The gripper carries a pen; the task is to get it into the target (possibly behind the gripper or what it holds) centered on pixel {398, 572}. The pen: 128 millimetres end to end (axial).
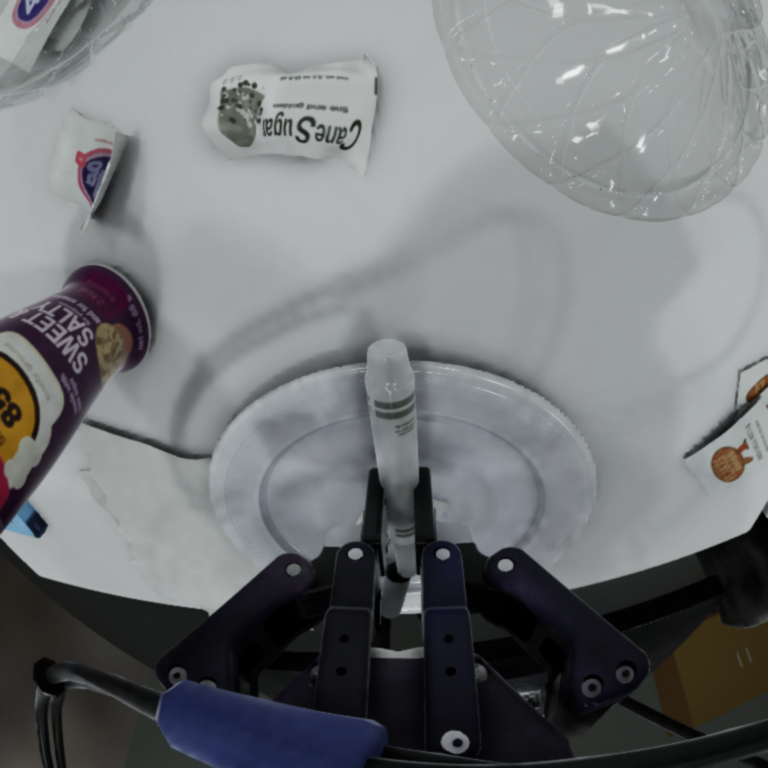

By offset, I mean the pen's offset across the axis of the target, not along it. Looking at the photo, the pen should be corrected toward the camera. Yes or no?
No
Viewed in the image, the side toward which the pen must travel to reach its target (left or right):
Left
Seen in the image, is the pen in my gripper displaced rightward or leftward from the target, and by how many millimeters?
Rightward, 4 mm
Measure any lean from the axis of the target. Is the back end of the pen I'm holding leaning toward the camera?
Yes.
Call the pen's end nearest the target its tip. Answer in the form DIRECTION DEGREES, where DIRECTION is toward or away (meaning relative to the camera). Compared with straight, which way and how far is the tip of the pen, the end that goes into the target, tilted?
away 8
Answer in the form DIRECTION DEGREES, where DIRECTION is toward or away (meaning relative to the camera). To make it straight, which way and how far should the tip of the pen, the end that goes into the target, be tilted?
toward 8
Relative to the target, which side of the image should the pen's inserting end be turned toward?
Left
